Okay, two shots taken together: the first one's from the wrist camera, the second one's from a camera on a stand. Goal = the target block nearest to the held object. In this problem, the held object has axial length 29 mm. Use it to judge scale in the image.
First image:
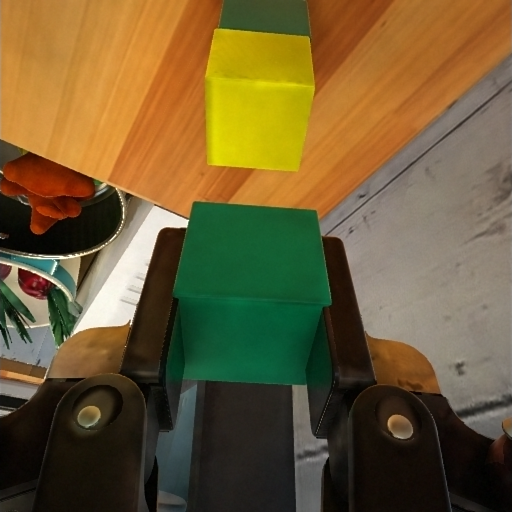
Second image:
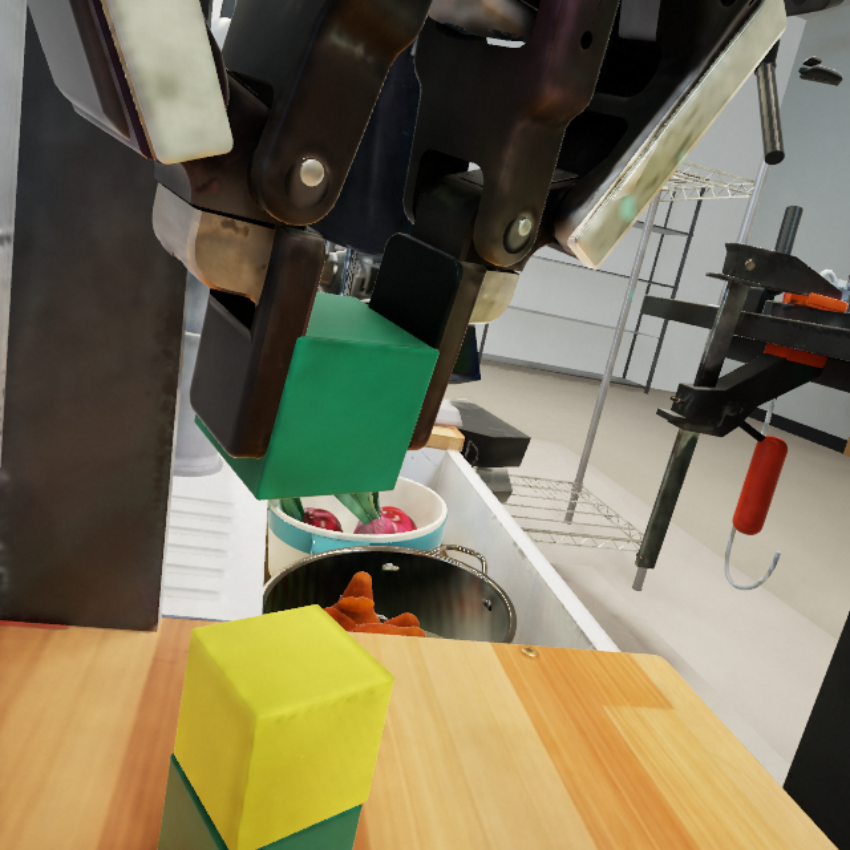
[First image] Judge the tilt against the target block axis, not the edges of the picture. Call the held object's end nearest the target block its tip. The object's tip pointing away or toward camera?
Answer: away
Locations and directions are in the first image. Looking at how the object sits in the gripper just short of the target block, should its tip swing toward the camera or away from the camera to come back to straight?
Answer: Its tip should swing 9° toward the camera.
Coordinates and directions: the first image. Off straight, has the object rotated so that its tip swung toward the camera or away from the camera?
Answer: Away from the camera
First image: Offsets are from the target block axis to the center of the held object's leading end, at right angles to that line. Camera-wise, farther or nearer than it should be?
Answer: Farther
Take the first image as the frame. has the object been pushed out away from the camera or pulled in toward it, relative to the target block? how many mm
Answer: pushed out away from the camera, 10.5 mm
